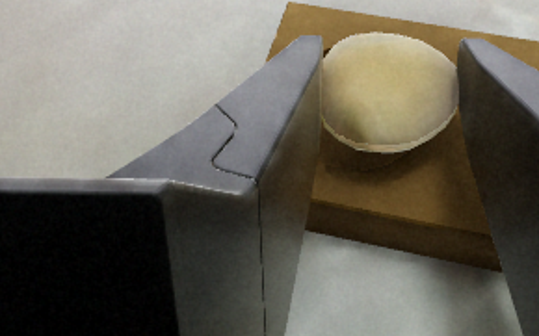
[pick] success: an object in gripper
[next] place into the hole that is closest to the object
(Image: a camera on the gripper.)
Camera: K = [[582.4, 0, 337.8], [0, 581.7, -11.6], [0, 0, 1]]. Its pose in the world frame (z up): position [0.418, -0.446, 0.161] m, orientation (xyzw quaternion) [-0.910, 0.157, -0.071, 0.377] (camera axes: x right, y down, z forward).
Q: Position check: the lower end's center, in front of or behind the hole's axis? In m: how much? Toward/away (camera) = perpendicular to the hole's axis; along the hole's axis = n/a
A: in front, 0.004 m
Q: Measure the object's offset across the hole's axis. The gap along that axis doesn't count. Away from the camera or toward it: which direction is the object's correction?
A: Away from the camera.
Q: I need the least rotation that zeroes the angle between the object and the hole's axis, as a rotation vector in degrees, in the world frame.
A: [8, -3, 0]
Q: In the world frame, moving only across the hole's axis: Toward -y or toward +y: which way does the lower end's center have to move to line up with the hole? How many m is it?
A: +y, 0.006 m
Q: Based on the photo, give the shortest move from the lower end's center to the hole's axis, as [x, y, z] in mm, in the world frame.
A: [-2.4, 5.7, 0.0]
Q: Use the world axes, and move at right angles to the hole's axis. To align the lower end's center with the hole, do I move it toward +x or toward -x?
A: -x
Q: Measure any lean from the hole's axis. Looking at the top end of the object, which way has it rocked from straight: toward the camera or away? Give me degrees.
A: Away from the camera, 8°
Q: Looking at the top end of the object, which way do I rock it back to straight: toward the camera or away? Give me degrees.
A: Toward the camera, 8°
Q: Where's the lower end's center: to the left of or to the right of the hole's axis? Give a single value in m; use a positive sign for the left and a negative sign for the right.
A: -0.005
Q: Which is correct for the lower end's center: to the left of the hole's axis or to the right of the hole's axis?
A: right
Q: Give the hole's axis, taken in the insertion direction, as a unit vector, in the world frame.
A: [0.00, 0.00, -1.00]
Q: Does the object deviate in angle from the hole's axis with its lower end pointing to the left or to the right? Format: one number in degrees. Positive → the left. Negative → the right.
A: -1
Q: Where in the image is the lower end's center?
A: (385, 103)
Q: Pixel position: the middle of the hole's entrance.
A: (361, 102)
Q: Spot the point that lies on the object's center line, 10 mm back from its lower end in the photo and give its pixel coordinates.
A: (388, 66)
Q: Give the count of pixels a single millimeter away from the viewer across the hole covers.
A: 4.1
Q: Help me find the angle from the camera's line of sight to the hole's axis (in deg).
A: 34 degrees
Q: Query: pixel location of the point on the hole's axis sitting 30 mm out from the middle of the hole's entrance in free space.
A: (368, 2)
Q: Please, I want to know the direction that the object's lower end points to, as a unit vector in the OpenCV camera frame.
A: [-0.01, 0.80, 0.60]
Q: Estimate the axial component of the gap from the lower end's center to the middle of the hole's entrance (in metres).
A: 0.006 m
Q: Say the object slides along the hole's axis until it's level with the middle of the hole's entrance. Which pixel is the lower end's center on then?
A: (383, 121)
